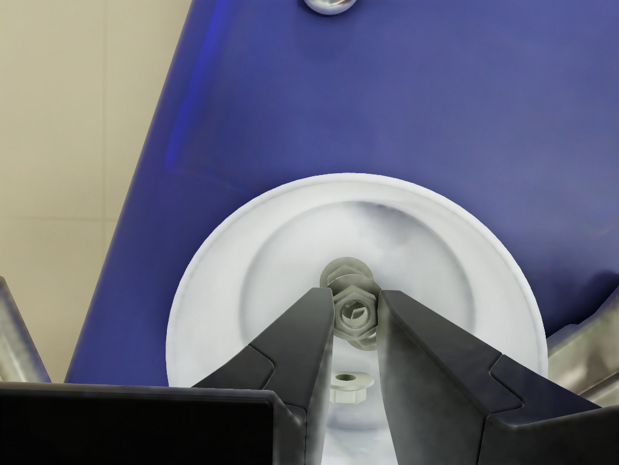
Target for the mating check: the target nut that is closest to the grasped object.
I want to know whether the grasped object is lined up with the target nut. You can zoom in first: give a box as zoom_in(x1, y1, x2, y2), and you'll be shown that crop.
zoom_in(270, 240, 410, 380)
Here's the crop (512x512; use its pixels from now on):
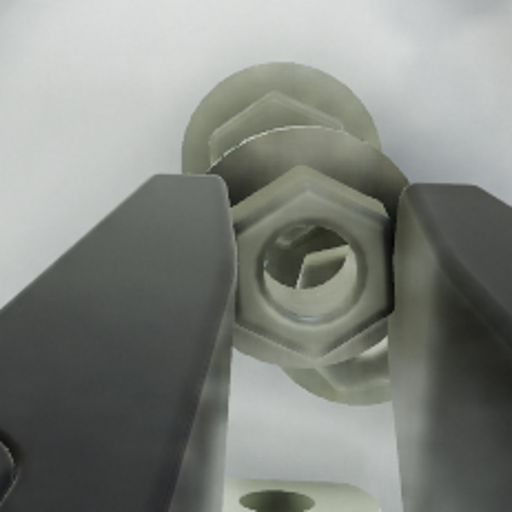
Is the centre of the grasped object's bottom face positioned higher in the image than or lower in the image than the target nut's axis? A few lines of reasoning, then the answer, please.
Leading end at (302, 244), target nut at (279, 171)
Gap along the axis ≈ 21.1 mm
Pushed straight on, it lands at (309, 188)
Its miss has a component of 17.0 px toward the bottom of the picture
Scale that way ≈ 14.81 px/mm
Offset = 17.0 / 14.81 = 1.1 mm
Answer: lower
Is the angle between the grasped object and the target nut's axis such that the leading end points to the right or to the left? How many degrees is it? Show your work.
Leading end at (302, 244)
10 mm back along its center line: (318, 299)
If it were straight, that would be at (298, 279)
The difference has a component of 20.0 px to the right
At about 19.53 px/mm, that's 20.0 / 19.53 = 1.0 mm
Its rear end leans asin(1.0 / 10) = 6° that way, so its leading end points to the left
Answer: left, 6°
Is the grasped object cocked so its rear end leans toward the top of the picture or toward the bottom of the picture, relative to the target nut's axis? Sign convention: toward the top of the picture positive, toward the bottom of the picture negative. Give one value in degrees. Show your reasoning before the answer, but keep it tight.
Leading end at (302, 244)
10 mm back along its center line: (318, 299)
If it were straight, that would be at (298, 279)
The difference has a component of 20.5 px toward the bottom of the picture
At about 19.23 px/mm, that's 20.5 / 19.23 = 1.1 mm
Its rear end leans asin(1.1 / 10) = 6° that way, so its leading end points toward the top of the picture
Answer: -6
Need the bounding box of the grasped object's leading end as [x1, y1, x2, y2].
[179, 124, 425, 362]
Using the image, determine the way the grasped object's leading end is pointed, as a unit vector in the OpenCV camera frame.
[0.00, -0.15, 0.99]
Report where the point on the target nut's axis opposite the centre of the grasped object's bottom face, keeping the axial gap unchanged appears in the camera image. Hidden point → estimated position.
(267, 224)
